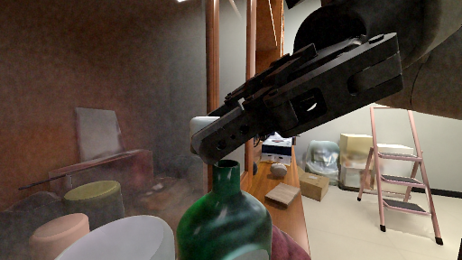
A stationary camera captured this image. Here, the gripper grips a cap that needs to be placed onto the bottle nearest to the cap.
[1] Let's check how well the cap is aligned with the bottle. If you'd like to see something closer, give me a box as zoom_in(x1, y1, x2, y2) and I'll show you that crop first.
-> zoom_in(170, 90, 290, 210)
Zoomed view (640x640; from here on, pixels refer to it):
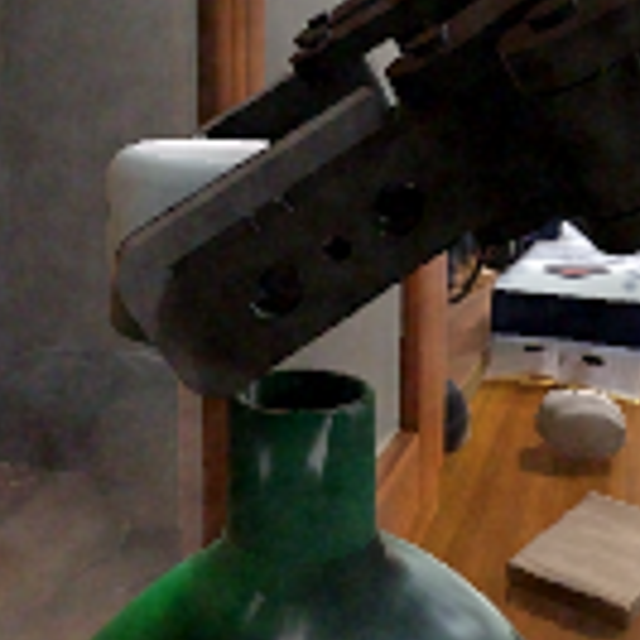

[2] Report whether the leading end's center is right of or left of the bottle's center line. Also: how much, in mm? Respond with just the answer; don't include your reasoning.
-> 11.9 mm left

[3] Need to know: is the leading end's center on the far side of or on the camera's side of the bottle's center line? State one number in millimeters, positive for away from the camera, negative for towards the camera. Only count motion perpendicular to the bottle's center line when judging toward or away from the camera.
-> -2.6

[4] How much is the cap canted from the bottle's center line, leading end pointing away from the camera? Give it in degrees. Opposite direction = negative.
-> 4.6

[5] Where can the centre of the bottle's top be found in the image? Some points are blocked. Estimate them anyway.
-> (301, 390)

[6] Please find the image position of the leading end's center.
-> (220, 314)

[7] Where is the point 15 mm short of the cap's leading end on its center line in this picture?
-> (222, 212)

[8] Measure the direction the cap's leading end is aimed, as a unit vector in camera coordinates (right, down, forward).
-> [-0.05, 0.98, 0.19]

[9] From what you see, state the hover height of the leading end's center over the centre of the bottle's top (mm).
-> 12.5

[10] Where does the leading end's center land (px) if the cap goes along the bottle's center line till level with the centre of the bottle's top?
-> (221, 398)

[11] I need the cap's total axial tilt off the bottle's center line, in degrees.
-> 5.2
